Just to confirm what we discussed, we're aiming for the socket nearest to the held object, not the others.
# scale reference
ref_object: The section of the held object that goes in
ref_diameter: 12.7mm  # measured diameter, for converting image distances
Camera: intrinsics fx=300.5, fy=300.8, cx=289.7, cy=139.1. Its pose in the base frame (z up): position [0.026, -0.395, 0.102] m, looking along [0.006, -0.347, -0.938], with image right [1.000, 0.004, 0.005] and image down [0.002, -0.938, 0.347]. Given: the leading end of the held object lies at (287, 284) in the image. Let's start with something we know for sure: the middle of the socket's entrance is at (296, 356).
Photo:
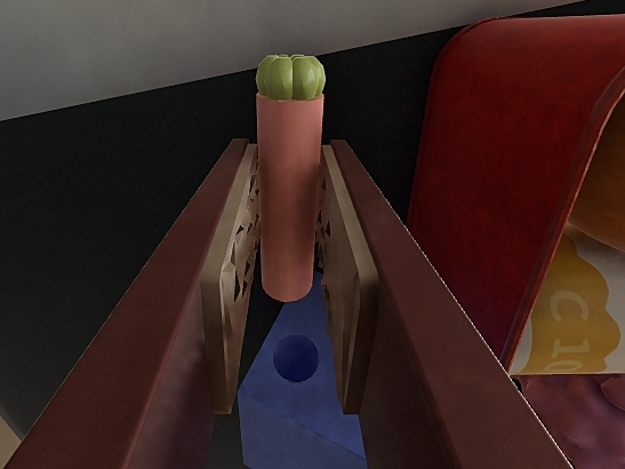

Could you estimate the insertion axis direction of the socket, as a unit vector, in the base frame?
[0.00, -1.00, 0.00]
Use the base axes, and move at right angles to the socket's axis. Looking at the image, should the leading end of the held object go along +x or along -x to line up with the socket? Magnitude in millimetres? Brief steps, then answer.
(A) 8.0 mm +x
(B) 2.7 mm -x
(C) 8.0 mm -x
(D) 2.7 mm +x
Move right ≈ 2.6 mm, along [1.00, 0.00, 0.02]
Move farther from the camera ≈ 5.0 mm, along [0.02, 0.00, -1.00]
x: 2.6 × 1.0 + 5.0 × 0.02 = 2.7 mm
Answer: D
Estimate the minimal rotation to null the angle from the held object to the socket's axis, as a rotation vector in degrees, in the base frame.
[0, 0, 1]
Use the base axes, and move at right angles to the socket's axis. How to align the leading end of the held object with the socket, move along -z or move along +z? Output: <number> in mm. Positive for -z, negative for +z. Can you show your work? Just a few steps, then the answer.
Move right ≈ 2.6 mm, along [1.00, 0.00, 0.02]
Move farther from the camera ≈ 5.0 mm, along [0.02, 0.00, -1.00]
z: 2.6 × 0.02 + 5.0 × -1.0 = -4.9 mm
Answer: 4.9
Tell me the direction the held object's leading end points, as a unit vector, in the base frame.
[-0.01, -1.00, 0.00]
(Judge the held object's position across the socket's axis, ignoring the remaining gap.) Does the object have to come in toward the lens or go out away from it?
out
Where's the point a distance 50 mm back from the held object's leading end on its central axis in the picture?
(290, 84)
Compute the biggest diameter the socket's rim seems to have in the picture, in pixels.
47 px
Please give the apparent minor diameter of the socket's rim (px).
46 px
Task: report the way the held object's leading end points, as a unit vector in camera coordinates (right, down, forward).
[-0.02, 0.94, 0.34]
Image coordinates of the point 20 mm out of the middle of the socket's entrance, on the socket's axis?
(296, 307)
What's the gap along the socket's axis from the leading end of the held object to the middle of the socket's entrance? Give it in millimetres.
33.6 mm
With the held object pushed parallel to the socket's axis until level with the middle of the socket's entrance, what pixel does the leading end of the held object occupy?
(287, 374)
